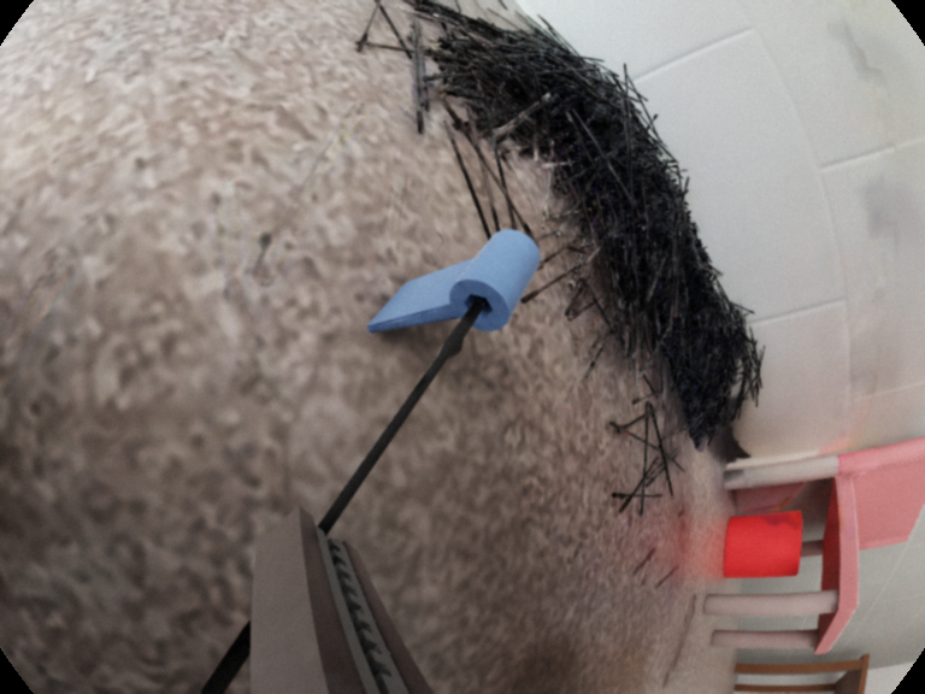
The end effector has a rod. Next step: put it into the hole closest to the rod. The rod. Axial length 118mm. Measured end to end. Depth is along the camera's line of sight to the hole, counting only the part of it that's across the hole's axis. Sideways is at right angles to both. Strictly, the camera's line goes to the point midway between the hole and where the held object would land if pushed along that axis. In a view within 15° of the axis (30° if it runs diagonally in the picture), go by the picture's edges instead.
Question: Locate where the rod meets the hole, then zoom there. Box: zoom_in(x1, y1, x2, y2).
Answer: zoom_in(410, 260, 550, 400)
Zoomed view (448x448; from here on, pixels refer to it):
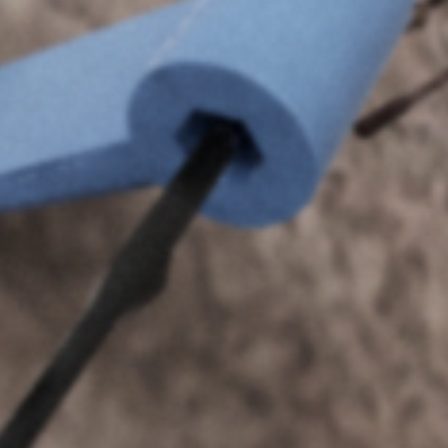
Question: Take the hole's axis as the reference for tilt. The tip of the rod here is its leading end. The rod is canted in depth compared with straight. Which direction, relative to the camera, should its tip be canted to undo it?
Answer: Toward the camera
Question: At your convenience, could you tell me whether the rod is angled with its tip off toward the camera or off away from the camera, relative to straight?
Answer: Away
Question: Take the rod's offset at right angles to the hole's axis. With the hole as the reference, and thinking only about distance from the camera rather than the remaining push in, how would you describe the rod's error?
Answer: Closer to the camera than the target
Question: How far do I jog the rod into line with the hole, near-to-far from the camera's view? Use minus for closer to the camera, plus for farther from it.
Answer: +4.5 mm
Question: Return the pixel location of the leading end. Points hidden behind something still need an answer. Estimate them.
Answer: (226, 136)
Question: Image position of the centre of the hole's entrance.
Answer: (219, 148)
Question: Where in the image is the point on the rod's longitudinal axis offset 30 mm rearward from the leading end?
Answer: (73, 354)
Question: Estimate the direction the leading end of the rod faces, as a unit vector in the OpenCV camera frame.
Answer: [0.42, -0.63, 0.65]
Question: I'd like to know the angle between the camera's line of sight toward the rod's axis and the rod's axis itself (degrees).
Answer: 42°
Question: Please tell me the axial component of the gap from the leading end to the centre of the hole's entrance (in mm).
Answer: 2.5 mm
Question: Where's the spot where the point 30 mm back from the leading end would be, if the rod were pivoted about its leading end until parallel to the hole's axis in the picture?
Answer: (71, 370)
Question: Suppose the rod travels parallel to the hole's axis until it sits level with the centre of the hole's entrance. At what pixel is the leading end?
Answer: (236, 121)
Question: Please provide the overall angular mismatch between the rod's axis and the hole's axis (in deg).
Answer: 4°
